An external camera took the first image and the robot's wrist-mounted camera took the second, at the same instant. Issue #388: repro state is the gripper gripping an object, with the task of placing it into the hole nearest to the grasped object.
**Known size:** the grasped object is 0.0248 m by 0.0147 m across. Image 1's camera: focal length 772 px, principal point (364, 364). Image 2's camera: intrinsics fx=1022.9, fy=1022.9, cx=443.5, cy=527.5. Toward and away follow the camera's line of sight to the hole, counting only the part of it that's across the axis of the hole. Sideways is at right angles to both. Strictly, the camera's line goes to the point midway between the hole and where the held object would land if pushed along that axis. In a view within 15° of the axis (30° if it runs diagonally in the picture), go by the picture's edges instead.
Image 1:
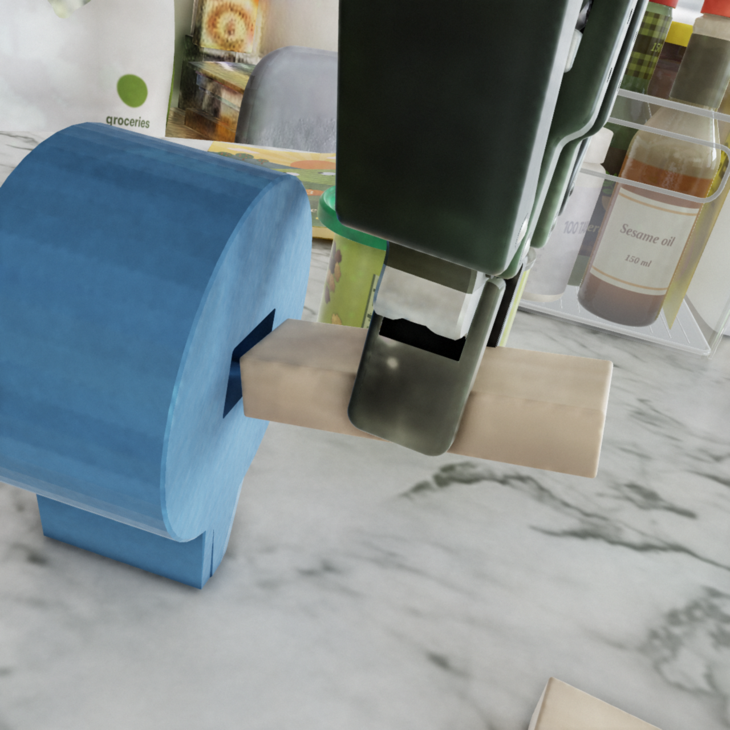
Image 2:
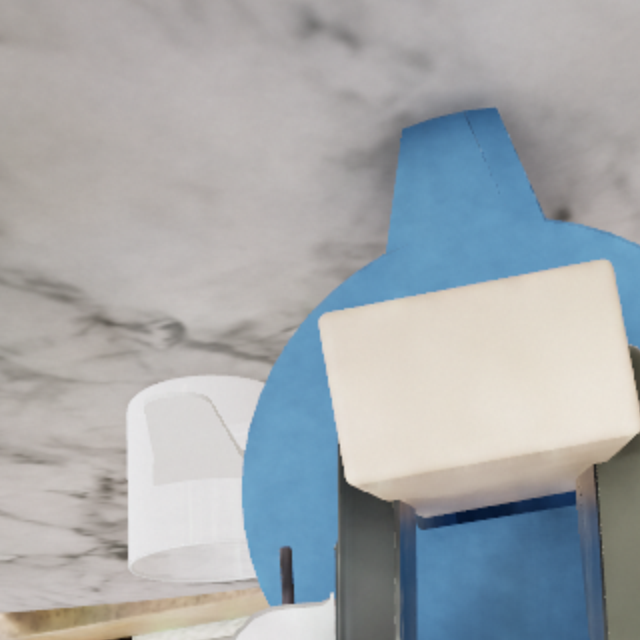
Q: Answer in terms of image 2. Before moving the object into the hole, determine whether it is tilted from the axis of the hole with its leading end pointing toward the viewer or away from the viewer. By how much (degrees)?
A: away, 14°

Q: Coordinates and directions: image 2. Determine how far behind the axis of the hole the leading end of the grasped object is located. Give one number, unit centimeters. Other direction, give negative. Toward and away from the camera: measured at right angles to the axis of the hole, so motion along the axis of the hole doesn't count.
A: -0.01

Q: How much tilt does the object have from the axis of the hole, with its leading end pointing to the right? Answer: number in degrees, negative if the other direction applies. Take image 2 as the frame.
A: -2

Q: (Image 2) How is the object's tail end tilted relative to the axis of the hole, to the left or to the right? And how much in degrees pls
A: right, 2°

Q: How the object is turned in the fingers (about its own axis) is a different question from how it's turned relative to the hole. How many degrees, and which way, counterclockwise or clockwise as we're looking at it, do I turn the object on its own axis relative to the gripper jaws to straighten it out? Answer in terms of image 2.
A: 8 degrees clockwise

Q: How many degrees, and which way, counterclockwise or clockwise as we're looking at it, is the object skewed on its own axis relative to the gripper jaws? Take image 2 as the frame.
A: 8 degrees counterclockwise

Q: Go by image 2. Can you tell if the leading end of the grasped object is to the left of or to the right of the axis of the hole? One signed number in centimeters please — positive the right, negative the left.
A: -0.01

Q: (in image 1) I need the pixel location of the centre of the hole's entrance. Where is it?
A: (250, 360)

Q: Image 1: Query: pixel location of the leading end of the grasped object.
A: (265, 365)

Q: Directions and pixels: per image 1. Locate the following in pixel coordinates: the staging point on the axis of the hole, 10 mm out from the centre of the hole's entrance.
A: (291, 373)

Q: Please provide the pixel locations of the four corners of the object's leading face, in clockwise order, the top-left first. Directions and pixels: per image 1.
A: (237, 357), (286, 316), (289, 371), (242, 417)

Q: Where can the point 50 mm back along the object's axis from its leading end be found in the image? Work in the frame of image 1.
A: (479, 398)

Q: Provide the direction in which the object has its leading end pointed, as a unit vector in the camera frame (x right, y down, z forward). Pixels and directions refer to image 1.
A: [-0.94, -0.14, 0.31]

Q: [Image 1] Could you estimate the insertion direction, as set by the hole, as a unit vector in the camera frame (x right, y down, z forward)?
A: [-0.95, -0.29, 0.12]

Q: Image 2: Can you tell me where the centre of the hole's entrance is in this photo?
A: (495, 464)

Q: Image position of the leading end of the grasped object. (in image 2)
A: (491, 458)

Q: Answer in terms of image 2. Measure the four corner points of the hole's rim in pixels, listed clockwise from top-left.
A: (405, 427), (573, 397), (590, 502), (417, 531)

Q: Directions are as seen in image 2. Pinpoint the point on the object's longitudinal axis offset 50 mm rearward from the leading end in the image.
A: (484, 414)

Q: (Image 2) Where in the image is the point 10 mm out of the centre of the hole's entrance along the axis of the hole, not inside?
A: (485, 445)

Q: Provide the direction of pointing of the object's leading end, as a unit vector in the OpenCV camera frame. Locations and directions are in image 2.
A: [0.06, 0.03, 1.00]

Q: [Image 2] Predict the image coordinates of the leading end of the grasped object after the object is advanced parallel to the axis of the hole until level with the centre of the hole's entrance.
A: (495, 464)

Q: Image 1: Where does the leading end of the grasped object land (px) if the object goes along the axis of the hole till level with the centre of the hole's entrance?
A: (250, 360)
